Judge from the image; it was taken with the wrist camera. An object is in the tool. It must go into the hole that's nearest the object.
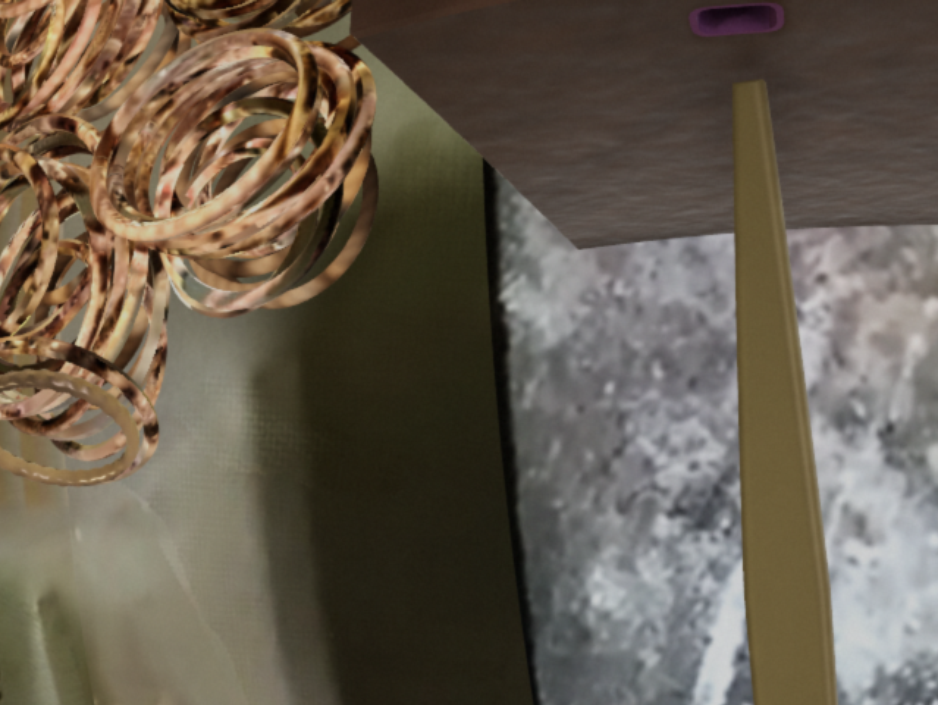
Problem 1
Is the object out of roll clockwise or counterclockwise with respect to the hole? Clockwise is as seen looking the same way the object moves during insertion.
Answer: Counterclockwise
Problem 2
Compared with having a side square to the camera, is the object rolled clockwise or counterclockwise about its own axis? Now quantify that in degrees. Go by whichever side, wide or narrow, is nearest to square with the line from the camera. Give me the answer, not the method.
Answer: 12° counterclockwise
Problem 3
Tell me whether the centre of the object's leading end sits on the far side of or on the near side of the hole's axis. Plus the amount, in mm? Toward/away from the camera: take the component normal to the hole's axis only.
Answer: 7.9 mm to the far side
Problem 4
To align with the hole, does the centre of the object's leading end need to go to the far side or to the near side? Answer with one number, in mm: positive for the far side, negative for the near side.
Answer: -7.9
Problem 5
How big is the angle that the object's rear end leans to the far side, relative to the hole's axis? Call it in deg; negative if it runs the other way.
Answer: 8
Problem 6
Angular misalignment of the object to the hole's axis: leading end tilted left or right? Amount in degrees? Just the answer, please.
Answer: 1° left
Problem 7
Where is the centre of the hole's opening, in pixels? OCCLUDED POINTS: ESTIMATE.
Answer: [737, 19]
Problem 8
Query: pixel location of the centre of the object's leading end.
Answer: [749, 82]
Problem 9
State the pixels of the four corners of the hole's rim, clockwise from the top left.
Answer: [694, 10], [776, 4], [777, 29], [699, 35]
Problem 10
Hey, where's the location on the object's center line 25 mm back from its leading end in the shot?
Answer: [771, 386]
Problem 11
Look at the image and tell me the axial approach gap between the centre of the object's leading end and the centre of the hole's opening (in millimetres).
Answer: 1.8
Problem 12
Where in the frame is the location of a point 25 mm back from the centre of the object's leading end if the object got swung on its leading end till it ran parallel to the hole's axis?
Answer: [767, 385]
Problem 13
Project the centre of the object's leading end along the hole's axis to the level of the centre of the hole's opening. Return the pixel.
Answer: [748, 63]
